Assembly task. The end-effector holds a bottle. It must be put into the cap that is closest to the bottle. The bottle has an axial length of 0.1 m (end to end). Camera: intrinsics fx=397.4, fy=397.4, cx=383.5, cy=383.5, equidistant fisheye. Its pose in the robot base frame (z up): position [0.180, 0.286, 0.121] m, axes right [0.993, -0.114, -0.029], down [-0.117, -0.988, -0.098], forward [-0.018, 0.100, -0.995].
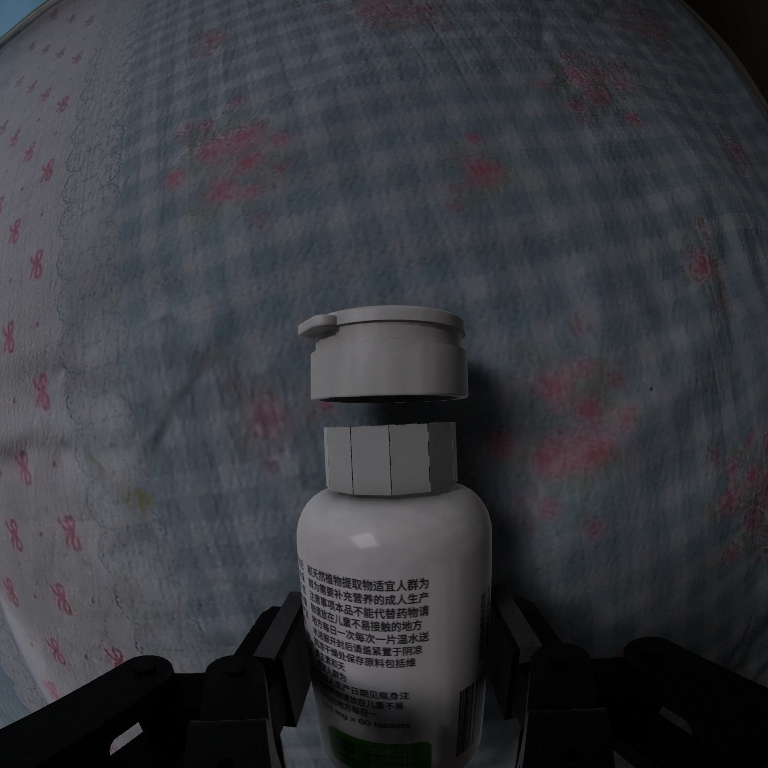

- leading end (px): (389, 424)
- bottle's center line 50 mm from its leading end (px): (396, 611)
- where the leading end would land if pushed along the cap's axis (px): (389, 400)
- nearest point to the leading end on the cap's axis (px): (390, 424)
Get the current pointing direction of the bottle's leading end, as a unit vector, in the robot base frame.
[0.08, 1.00, 0.00]
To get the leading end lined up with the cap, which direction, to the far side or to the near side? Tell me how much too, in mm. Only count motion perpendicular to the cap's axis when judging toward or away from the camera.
Unclear from this view: somewhere between 17.0 mm to the near side and 4.0 mm to the far side. I'd look again from closer, or from another side.
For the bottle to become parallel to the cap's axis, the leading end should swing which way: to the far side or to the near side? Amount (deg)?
near side, 1°
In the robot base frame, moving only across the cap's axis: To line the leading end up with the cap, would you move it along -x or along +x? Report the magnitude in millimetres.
+x, 0.2 mm
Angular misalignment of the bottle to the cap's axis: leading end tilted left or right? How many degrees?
left, 1°
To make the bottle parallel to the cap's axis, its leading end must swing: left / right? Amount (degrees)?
right, 1°
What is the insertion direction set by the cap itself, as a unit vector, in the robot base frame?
[0.10, 1.00, 0.01]
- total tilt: 1°
